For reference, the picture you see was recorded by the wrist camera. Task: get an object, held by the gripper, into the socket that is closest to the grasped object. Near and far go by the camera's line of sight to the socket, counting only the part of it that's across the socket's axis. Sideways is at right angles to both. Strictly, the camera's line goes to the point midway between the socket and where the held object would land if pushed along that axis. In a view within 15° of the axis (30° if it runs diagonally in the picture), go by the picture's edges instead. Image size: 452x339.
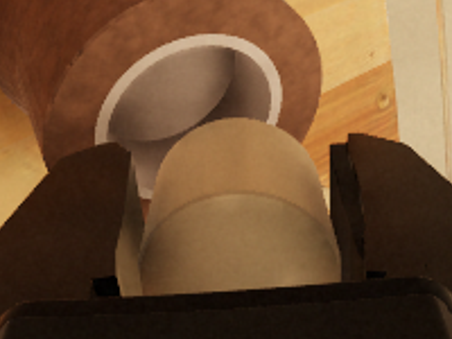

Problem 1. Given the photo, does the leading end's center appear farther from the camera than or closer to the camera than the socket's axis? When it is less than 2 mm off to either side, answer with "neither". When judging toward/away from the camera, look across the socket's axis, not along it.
neither
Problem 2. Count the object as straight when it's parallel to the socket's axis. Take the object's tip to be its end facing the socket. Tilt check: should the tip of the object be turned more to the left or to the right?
left
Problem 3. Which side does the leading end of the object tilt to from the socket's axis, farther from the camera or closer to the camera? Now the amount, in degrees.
farther, 27.6°
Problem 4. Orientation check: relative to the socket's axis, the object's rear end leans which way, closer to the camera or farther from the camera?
closer
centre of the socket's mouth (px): (191, 122)
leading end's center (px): (237, 194)
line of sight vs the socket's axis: 42.5°
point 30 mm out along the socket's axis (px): (258, 225)
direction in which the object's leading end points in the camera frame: [-0.05, -0.38, 0.93]
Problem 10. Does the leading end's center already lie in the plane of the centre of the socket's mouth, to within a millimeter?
no
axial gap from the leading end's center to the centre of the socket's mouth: 21 mm
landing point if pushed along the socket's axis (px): (192, 124)
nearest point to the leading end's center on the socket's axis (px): (237, 192)
